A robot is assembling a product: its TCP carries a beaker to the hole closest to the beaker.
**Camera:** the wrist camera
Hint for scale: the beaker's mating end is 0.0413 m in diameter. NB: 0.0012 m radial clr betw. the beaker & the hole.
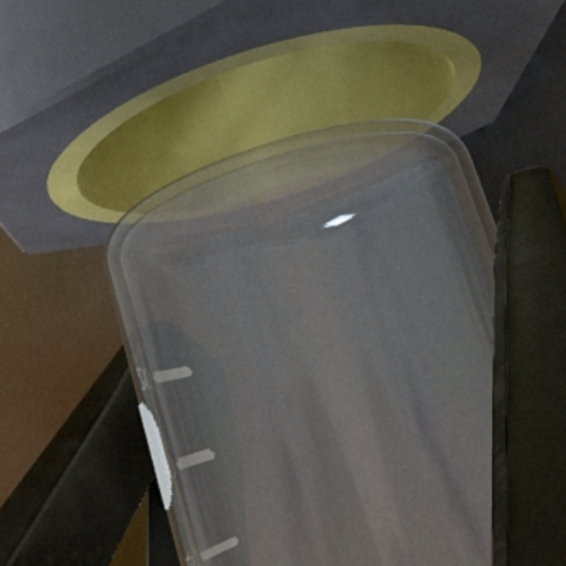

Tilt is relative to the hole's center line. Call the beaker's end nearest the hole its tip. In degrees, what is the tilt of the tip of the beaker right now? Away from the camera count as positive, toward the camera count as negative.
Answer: -4°
